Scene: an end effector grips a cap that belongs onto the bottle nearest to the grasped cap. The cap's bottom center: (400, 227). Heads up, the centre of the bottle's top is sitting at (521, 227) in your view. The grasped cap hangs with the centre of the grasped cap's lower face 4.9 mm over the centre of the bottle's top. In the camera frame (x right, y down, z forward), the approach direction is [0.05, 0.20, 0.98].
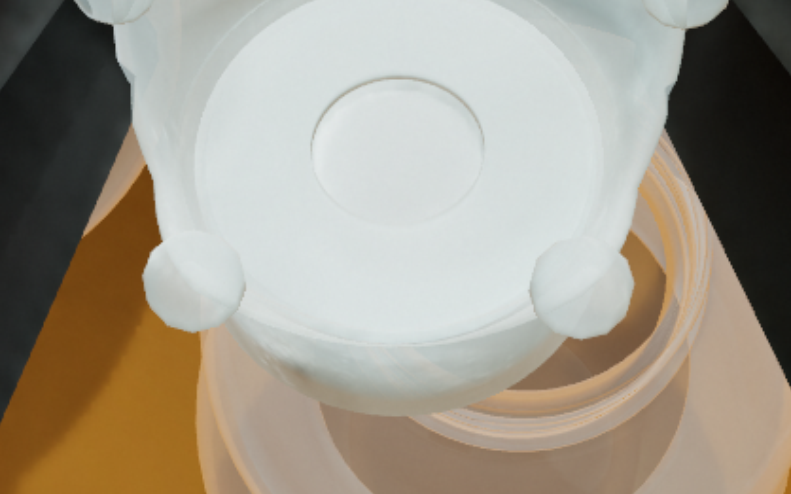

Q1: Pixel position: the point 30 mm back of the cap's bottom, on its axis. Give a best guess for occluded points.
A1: (393, 46)

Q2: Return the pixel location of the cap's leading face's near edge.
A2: (389, 417)

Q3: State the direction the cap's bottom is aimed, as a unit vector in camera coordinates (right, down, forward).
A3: [0.04, 0.36, 0.93]

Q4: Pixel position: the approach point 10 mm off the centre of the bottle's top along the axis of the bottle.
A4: (527, 195)

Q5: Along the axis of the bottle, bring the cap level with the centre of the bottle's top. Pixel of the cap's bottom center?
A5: (401, 241)

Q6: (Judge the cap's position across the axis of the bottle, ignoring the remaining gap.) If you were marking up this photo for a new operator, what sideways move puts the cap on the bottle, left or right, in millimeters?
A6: Right, 12 mm

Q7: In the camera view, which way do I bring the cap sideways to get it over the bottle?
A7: To the right

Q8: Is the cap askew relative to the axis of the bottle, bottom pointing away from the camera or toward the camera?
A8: toward

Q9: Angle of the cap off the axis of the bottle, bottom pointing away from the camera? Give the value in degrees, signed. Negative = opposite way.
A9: -10

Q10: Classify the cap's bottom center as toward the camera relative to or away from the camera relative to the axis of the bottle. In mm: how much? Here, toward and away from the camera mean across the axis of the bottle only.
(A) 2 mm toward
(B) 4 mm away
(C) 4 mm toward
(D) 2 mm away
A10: A

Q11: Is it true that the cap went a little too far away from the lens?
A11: No
